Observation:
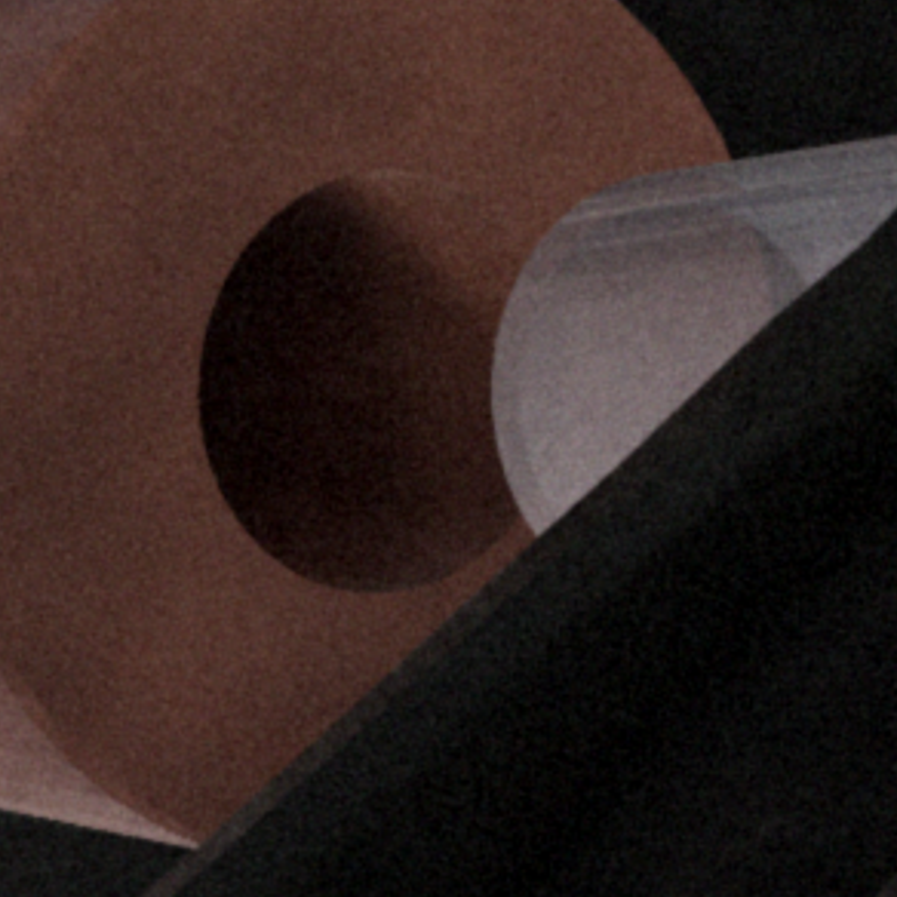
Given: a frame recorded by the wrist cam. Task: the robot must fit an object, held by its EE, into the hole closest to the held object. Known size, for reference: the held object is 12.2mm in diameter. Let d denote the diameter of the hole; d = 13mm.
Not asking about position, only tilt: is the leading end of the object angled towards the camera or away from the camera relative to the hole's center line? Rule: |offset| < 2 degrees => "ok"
ok

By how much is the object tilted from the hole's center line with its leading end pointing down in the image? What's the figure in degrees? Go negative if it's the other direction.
+5

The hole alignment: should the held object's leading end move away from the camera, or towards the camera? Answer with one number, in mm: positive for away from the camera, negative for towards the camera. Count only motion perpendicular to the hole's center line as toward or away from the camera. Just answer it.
+1.9
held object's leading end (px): [681, 391]
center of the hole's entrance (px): [388, 380]
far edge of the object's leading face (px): [860, 399]
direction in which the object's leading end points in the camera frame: [-0.66, 0.16, 0.74]
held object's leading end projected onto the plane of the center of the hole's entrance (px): [333, 375]
